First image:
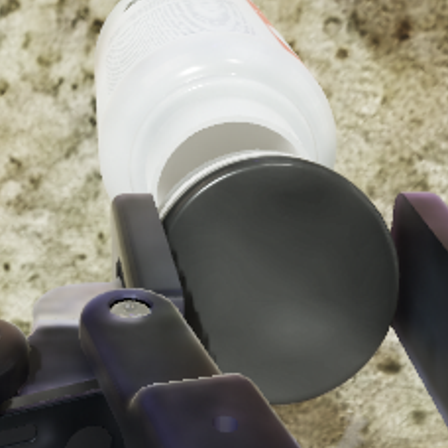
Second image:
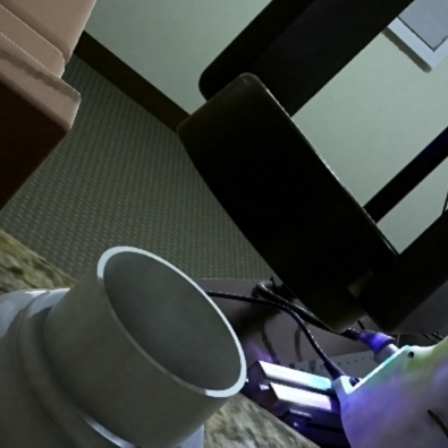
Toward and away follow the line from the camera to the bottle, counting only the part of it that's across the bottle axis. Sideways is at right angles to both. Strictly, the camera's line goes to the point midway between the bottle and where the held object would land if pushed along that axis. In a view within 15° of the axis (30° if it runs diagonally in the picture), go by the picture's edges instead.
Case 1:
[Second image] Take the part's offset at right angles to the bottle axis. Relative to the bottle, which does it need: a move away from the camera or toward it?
away
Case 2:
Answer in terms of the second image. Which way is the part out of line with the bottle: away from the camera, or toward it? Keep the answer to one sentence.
It is out of line toward the camera.
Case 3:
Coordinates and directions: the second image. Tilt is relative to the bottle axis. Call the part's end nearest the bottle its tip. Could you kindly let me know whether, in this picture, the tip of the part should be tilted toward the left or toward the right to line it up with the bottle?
The tip should be tilted toward the right.
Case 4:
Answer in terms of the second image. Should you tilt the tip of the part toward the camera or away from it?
away
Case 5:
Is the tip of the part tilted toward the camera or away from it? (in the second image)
toward
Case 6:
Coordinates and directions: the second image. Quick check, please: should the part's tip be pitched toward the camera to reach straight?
No
